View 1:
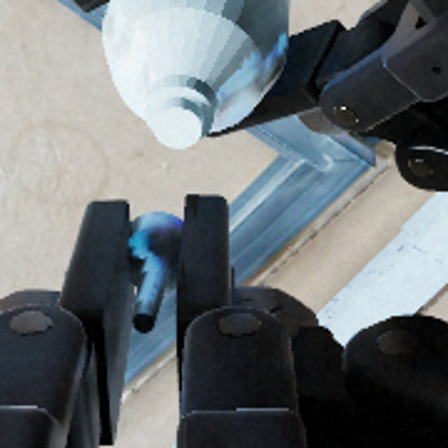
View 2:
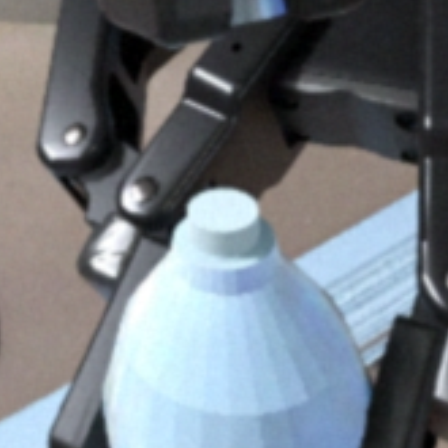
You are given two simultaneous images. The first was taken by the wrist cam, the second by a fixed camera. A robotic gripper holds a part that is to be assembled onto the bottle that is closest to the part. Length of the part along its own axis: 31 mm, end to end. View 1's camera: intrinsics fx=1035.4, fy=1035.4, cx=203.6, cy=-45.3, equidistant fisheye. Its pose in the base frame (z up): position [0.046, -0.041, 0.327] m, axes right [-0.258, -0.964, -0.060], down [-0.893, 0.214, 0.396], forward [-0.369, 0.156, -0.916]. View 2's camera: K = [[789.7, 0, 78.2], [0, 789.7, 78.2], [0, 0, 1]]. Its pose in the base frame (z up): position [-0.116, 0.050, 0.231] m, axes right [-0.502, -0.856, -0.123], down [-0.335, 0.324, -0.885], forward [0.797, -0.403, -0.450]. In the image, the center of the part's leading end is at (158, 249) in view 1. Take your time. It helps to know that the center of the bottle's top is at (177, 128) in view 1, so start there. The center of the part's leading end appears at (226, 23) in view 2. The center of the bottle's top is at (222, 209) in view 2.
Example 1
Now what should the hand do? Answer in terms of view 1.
Swing the part's tail end 22° away from the camera, pivoting on its leading end. Shift the part 5.5 mm towards the camera. Then push it straight on.
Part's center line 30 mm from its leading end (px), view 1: (141, 316)
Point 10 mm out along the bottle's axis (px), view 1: (172, 159)
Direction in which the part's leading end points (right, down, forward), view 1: [0.04, -0.02, 1.00]
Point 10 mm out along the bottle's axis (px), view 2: (219, 142)
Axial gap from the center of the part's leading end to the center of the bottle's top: 28.2 mm
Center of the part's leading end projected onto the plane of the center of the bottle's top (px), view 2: (235, 236)
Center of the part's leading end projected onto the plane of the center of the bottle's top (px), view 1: (173, 153)
